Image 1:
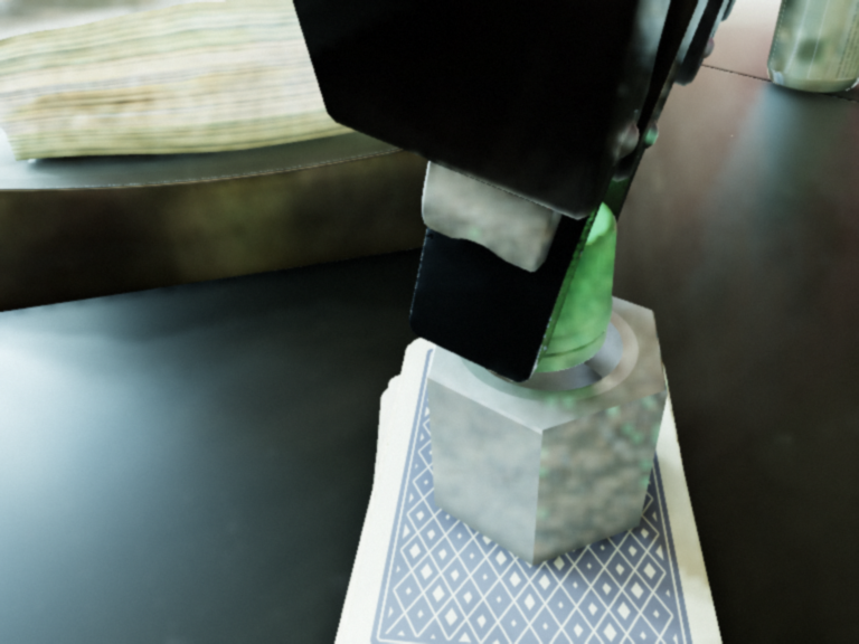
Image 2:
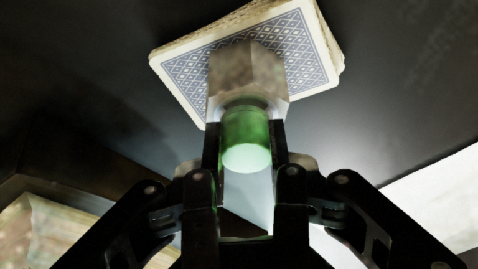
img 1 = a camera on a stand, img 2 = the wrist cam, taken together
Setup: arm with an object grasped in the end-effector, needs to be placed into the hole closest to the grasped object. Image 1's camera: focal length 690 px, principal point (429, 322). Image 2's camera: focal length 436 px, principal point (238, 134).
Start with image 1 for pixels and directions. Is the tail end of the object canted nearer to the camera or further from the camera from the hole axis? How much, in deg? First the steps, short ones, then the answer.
Leading end at (535, 328)
10 mm back along its center line: (535, 281)
If it were straight, that would be at (537, 282)
The difference has a component of 0.4 px further from the camera
At about 3.21 px/mm, that's 0.4 / 3.21 = 0.1 mm
Its tail end leans asin(0.1 / 10) = 1° that way, so its leading end points nearer to the camera
Answer: 1° further
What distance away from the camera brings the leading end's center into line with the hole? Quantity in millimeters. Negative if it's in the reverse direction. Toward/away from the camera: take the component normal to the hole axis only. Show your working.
Image 1: leading end at (535, 328), hole at (545, 340)
Image 2: leading end at (244, 122), hole at (246, 117)
Let g be the gap along the axis, d the offset away from image 1's camera, and s the offset to the right in image 1
s ≈ -2.1 mm
In image 1 it looks 1.9 mm out along the axis: 0.79 g + 0.61 d + 0.01 s = 1.9
In image 2 it looks -0.7 mm across the axis (right is positive): -0.94 d - 0.33 s = -0.7
Solving: g = 1.3 mm, d = 1.5 mm
Answer: -1.5
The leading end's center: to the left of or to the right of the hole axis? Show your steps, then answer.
Leading end at (535, 328), hole at (545, 340)
Gap along the axis ≈ 1.3 mm
Pushed straight in, it lands at (534, 334)
Its miss has a component of 11.6 px to the left
Scale that way ≈ 5.64 px/mm
Offset = 11.6 / 5.64 = 2.1 mm
Answer: Left
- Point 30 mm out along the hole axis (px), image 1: (556, 185)
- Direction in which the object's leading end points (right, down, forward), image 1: [0.07, 0.81, 0.58]
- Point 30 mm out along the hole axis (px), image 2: (248, 164)
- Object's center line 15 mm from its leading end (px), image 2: (245, 146)
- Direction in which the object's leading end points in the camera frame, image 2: [-0.02, -0.76, 0.65]
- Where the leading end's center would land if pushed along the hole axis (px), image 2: (244, 120)
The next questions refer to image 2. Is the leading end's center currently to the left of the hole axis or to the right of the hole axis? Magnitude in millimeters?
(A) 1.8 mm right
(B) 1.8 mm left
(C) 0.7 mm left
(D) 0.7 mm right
C
